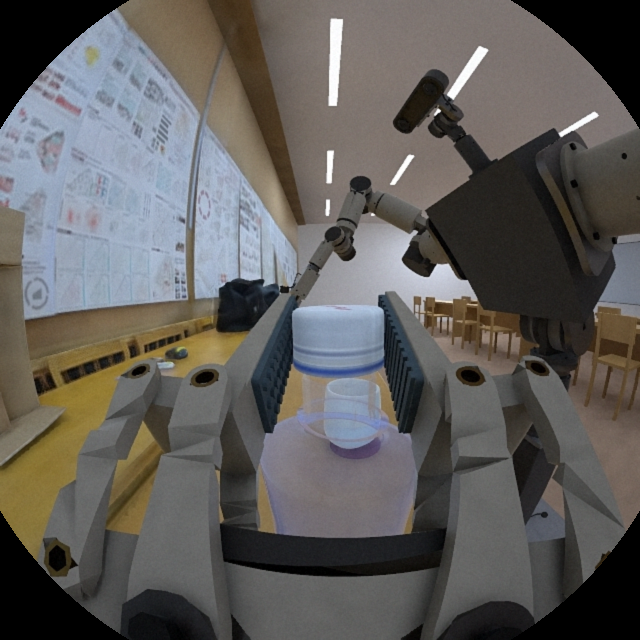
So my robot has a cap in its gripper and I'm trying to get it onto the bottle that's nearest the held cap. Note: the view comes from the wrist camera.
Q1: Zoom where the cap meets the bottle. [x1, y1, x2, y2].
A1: [260, 290, 410, 440]
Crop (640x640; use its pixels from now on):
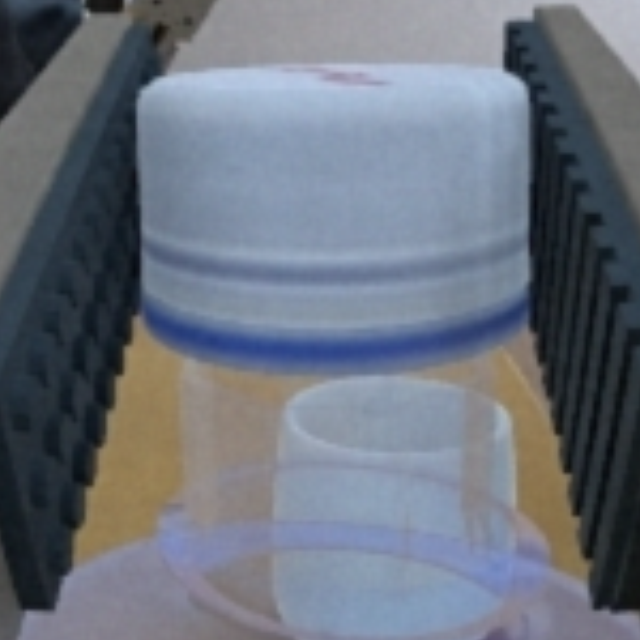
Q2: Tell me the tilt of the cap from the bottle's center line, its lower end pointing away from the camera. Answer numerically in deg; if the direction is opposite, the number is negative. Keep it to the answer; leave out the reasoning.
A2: 0
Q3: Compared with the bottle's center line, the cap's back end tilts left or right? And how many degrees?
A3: 0°
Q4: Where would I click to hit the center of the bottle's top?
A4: x=335, y=356
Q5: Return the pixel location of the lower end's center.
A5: x=336, y=313
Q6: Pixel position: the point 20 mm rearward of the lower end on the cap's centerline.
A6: x=332, y=84
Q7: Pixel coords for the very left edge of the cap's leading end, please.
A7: x=144, y=314
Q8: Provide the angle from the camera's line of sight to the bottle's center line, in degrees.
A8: 72°
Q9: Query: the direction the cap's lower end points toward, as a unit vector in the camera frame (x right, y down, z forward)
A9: [0.03, 0.99, 0.12]
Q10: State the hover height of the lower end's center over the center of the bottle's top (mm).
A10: 3.5 mm
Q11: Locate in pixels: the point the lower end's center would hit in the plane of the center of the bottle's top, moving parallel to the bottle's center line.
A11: x=336, y=351
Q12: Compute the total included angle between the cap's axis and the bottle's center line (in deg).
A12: 0°
